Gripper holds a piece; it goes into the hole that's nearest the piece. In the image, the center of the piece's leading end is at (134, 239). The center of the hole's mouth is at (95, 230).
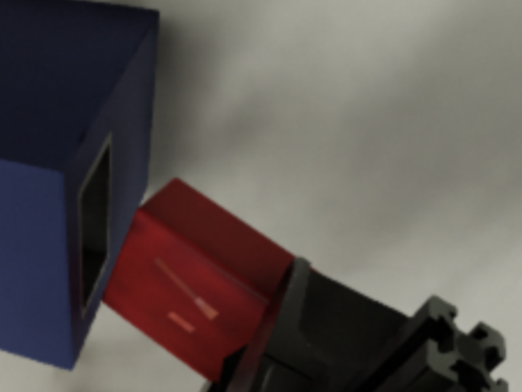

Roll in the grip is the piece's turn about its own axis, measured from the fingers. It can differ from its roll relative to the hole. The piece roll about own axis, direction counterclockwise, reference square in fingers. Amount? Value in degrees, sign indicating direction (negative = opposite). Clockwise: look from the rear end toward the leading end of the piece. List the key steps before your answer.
Across its leading end, its midline runs from (114, 257) to (152, 222)
Square in the fingers, that would run from (114, 256) to (152, 223)
So it's rolled about 2° counterclockwise
=> +2

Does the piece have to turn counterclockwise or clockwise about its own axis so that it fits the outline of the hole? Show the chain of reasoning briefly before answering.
Across its leading end, its midline runs from (114, 257) to (152, 222)
Matched to the hole, that would run from (113, 259) to (153, 220)
So it's rolled about 5° clockwise
=> Counterclockwise

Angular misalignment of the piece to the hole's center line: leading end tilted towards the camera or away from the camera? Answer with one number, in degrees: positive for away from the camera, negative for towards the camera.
+4

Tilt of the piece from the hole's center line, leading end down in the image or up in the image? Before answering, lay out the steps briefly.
Leading end at (134, 239)
30 mm back along its center line: (254, 326)
If it were straight, that would be at (278, 270)
The difference has a component of 58.9 px down in the image
At about 5.02 px/mm, that's 58.9 / 5.02 = 11.7 mm
Its rear end leans asin(11.7 / 30) = 23° that way, so its leading end points up in the image
=> Up

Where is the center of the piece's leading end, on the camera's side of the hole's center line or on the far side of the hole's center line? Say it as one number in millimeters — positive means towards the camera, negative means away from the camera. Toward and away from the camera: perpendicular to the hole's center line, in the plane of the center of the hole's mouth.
-2.6

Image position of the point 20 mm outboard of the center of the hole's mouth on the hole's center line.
(192, 252)

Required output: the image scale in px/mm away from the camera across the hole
1.1

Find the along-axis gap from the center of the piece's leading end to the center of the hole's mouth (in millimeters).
7.7 mm

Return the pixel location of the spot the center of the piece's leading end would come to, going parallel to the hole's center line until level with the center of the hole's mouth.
(98, 231)

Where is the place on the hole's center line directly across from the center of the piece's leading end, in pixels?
(132, 239)
